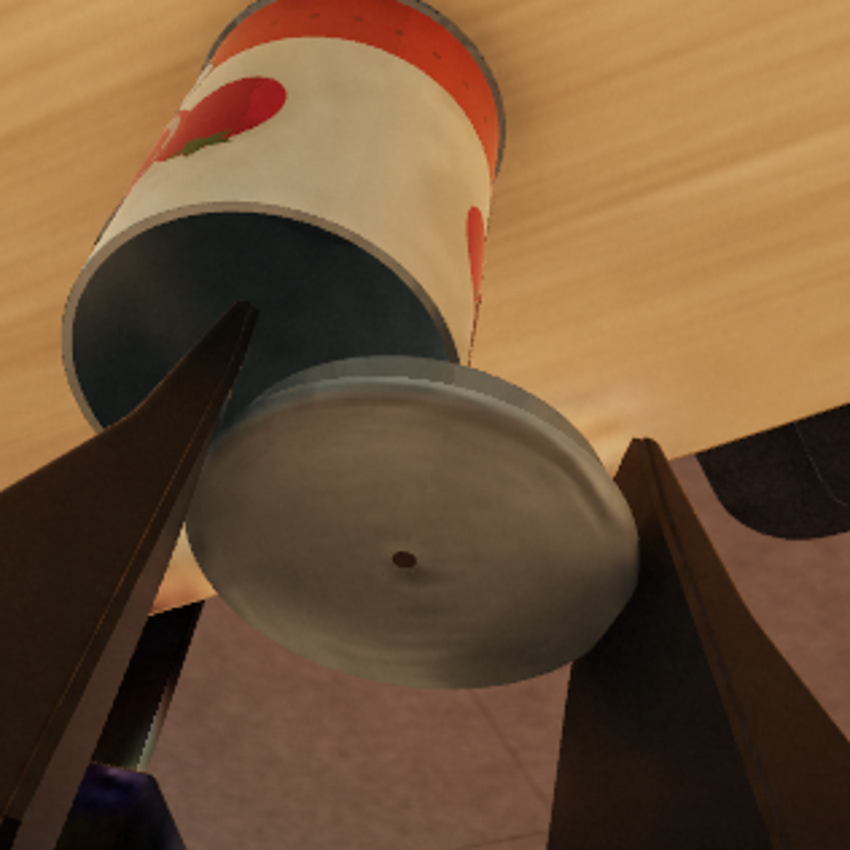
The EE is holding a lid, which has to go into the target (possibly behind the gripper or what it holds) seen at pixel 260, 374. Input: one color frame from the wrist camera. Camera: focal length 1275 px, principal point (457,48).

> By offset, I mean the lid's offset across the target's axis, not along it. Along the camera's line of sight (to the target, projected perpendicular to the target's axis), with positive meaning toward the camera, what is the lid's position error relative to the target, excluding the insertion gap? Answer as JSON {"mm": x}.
{"mm": -3.9}
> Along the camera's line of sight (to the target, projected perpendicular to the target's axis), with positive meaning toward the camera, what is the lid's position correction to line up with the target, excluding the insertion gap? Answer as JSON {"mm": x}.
{"mm": 3.9}
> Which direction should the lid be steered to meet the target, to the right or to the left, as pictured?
It should be steered to the left.
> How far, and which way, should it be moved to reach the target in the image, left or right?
19.5 mm left
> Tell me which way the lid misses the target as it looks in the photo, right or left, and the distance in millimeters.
Right, 19.5 millimeters
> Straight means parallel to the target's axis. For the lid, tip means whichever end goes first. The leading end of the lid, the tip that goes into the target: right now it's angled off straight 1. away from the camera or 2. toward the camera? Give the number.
2
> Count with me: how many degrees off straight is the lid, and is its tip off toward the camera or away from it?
6 degrees, toward the camera.
